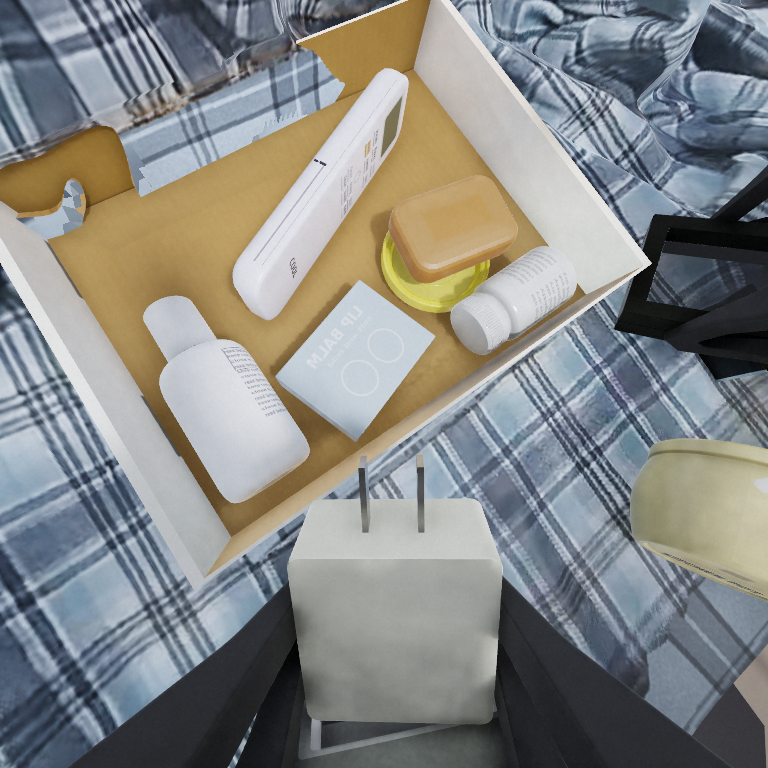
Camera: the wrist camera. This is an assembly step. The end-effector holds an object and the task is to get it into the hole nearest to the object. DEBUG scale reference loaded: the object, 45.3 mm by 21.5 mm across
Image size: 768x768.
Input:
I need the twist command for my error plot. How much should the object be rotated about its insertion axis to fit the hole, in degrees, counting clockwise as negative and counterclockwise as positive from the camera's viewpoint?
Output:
11°
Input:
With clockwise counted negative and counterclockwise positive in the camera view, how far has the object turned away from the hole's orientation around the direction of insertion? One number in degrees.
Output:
-11°
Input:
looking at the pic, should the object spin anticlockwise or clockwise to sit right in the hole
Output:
anticlockwise
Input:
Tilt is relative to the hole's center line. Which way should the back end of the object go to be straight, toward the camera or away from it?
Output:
Away from the camera, by 8°.
